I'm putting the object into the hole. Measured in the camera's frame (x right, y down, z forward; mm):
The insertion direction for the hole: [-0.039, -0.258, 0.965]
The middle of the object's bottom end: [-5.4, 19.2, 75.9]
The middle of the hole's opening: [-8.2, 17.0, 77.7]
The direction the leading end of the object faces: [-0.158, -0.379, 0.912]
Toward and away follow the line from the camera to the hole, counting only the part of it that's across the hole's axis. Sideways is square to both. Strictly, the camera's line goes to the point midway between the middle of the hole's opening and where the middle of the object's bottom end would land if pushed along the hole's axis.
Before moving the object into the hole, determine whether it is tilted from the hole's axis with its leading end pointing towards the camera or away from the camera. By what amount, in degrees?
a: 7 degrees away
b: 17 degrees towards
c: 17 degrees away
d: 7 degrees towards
d
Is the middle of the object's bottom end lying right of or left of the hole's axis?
right
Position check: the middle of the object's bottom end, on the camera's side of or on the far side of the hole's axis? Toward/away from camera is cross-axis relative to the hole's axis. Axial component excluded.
far side
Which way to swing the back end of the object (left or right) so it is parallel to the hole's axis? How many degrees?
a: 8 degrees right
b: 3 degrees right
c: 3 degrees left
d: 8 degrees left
d
